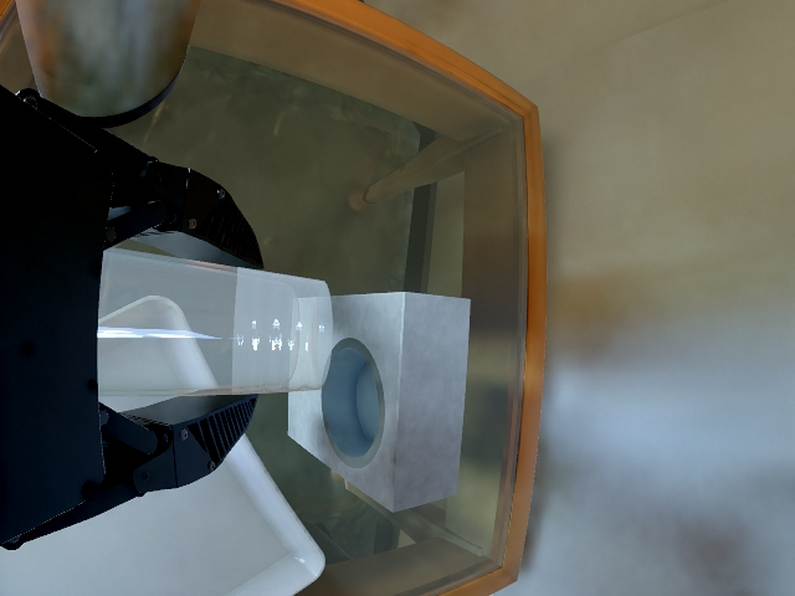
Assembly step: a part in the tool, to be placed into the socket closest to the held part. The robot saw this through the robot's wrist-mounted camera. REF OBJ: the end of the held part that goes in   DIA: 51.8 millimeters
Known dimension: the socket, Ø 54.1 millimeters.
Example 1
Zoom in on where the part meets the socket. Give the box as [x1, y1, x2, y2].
[0, 120, 460, 580]
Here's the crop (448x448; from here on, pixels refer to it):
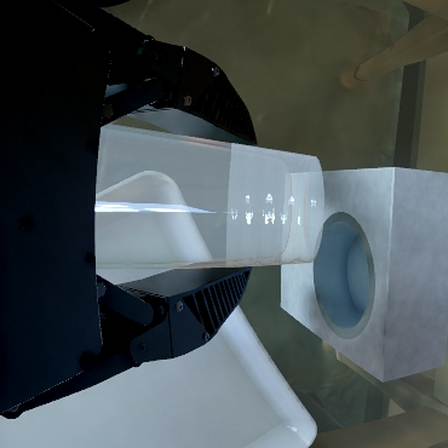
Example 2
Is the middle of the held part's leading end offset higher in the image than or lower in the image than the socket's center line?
Higher
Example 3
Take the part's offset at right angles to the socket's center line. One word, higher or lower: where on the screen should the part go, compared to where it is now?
lower
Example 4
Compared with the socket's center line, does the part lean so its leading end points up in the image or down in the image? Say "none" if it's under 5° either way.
none
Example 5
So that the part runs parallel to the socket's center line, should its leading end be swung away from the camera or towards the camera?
Away
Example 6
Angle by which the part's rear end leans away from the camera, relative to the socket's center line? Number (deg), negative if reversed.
+12
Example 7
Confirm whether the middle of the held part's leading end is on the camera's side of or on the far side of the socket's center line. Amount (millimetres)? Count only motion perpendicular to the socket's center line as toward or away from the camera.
Camera's side, 7.9 mm
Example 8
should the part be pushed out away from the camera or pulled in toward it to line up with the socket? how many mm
pushed out away from the camera, 7.9 mm
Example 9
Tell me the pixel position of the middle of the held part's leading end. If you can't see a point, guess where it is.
(312, 209)
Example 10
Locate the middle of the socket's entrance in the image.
(339, 275)
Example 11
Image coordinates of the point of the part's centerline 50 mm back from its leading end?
(204, 203)
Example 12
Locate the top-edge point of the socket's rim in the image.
(338, 221)
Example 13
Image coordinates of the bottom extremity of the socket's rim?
(341, 328)
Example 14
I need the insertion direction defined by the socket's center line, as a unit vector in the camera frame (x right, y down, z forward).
[0.82, 0.08, 0.57]
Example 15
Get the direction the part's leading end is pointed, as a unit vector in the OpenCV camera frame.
[0.92, 0.07, 0.39]
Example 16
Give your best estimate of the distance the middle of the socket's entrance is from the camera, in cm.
19.7 cm
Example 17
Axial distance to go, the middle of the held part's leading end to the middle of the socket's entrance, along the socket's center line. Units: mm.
17.6 mm
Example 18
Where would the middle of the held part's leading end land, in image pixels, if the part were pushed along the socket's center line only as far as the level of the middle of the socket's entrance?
(346, 210)
